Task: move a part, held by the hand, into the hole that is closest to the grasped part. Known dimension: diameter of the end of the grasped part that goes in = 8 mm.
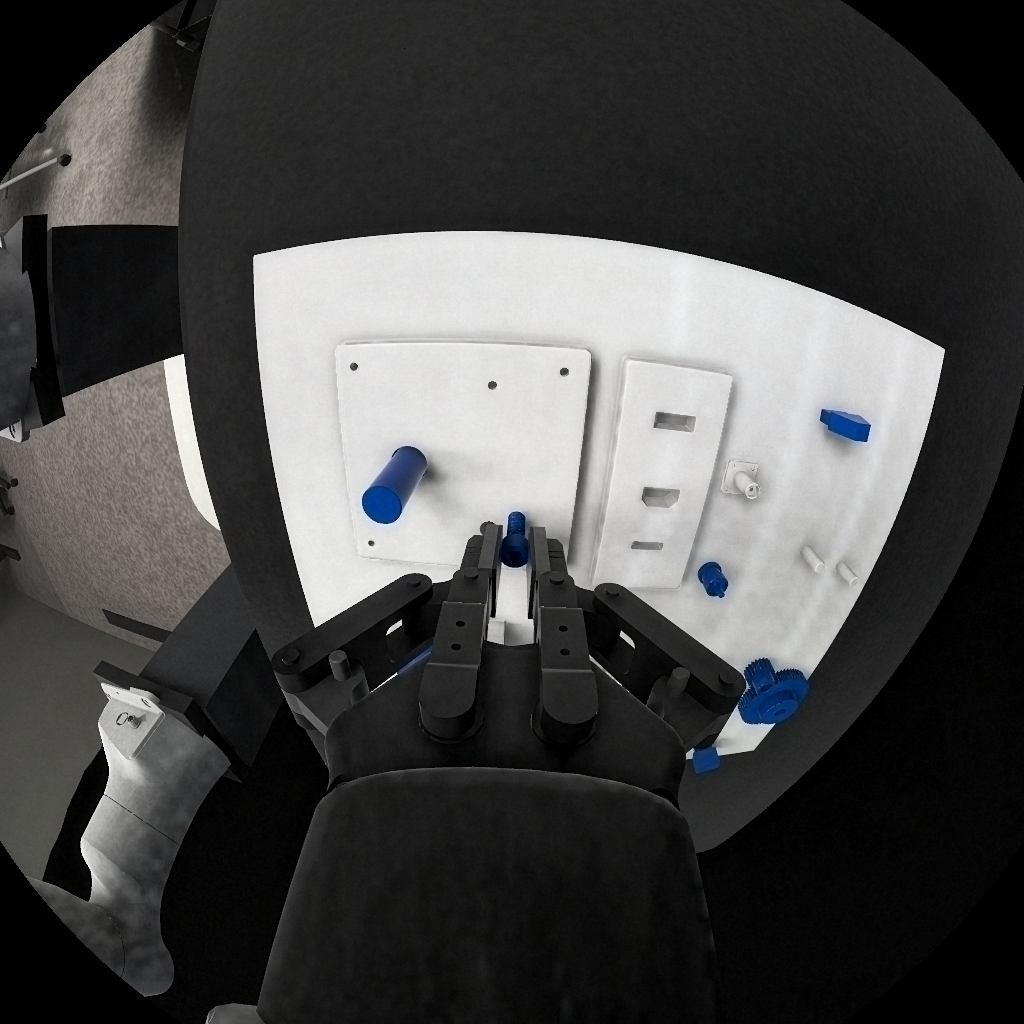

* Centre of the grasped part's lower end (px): (516, 518)
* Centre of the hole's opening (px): (489, 529)
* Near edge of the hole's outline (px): (490, 521)
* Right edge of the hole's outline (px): (498, 530)
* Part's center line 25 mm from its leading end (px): (514, 552)
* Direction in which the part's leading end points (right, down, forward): [0.05, -0.57, 0.82]
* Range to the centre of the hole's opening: 20.2 cm
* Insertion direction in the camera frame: [0.04, -0.48, 0.88]
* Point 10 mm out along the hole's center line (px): (487, 540)
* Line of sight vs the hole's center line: 31 deg
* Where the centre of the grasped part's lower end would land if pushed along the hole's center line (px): (516, 517)
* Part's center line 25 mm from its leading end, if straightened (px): (515, 547)

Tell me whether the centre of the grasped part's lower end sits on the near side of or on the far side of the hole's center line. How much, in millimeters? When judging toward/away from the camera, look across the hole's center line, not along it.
Near side, 8.7 mm

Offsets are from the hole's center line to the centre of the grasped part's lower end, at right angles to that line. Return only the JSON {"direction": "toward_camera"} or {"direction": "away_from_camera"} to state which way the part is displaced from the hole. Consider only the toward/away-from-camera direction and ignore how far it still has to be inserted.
{"direction": "toward_camera"}

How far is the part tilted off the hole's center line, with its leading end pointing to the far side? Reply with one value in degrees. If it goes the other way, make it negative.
-6
